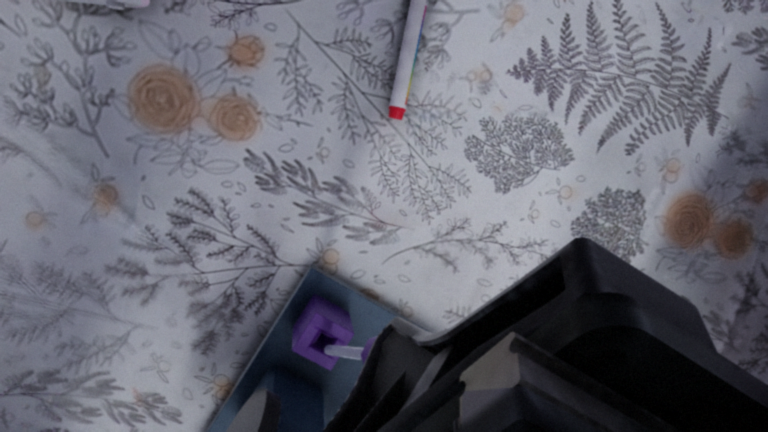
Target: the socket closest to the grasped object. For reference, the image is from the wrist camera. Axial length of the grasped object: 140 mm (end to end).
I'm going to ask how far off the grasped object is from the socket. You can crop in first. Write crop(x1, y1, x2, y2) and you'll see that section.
crop(280, 300, 380, 400)
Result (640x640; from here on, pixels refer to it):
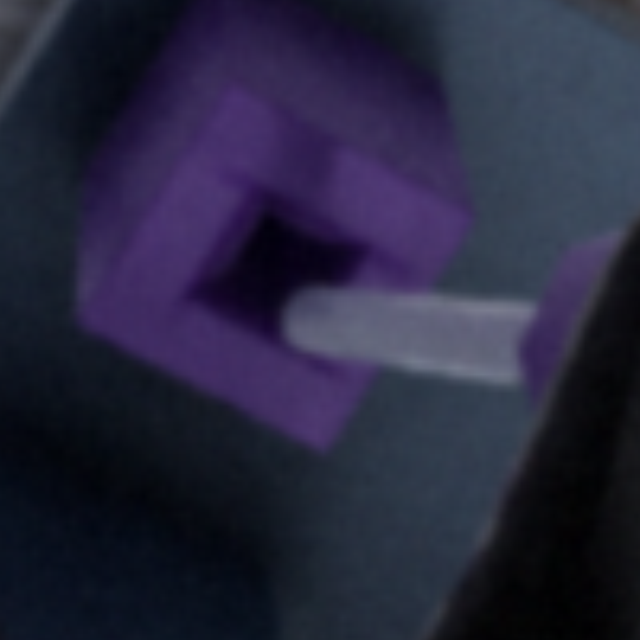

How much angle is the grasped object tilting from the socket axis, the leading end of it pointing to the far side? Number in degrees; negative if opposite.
20.5

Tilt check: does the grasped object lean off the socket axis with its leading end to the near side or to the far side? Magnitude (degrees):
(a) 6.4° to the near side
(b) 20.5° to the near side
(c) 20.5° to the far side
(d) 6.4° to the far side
c

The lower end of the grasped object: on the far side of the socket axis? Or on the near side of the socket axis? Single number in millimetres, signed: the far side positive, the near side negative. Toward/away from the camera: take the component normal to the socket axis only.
-0.7

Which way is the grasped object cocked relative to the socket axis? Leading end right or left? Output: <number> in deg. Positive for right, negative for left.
-13.8

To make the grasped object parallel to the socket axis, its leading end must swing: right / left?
Right

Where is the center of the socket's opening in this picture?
(277,270)

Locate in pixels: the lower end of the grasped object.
(306,318)

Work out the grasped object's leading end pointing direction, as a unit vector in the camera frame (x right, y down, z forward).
[-0.35, 0.21, 0.91]

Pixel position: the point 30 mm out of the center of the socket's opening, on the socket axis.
(292,422)

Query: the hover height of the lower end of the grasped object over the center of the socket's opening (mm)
12.3 mm

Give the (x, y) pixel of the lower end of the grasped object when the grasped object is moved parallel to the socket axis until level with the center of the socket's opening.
(300,260)

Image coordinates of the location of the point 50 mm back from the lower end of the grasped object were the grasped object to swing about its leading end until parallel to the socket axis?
(339,616)

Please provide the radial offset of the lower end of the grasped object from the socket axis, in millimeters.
2.1 mm
